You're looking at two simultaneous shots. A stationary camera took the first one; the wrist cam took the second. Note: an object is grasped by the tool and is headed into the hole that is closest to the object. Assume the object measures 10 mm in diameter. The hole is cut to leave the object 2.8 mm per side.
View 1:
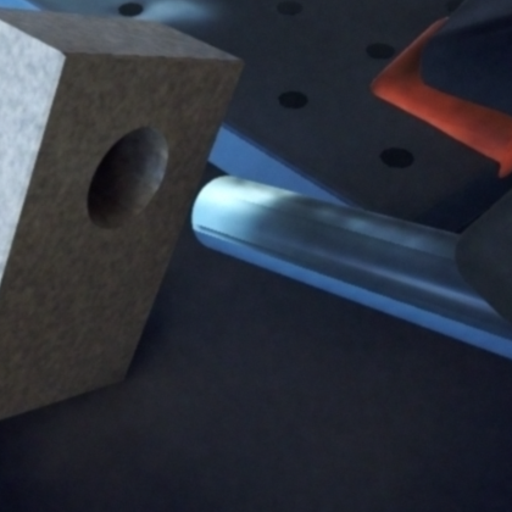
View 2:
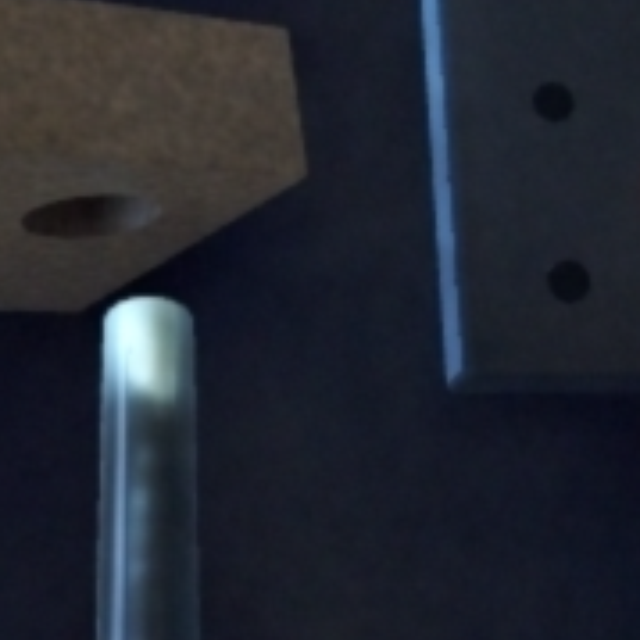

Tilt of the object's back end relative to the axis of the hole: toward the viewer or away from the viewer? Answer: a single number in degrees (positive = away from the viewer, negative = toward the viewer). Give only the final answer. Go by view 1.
-20
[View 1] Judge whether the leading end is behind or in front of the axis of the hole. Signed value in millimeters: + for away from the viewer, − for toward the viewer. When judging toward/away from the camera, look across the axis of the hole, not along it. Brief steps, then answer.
View 1: leading end at [219, 211], hole at [128, 179]
View 2: leading end at [148, 320], hole at [90, 217]
Let g be the gap along the axis, d the offset away from view 1's camera, and s the offset downward in view 1
s ≈ -2.6 mm
In view 1 it looks 12.7 mm out along the axis: 0.83 g + 0.56 d + 0.01 s = 12.7
In view 2 it looks 5.2 mm across the axis (right is positive): 0.64 d - 0.77 s = 5.2
Solving: g = 12.0 mm, d = 5.0 mm
Answer: +5.0
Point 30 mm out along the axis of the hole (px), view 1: [306, 288]
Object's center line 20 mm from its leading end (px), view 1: [332, 247]
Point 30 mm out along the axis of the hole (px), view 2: [117, 482]
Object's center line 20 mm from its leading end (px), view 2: [148, 477]
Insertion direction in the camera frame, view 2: [-0.13, -0.96, 0.26]
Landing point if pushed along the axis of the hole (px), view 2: [137, 218]
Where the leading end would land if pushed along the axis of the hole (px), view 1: [155, 173]
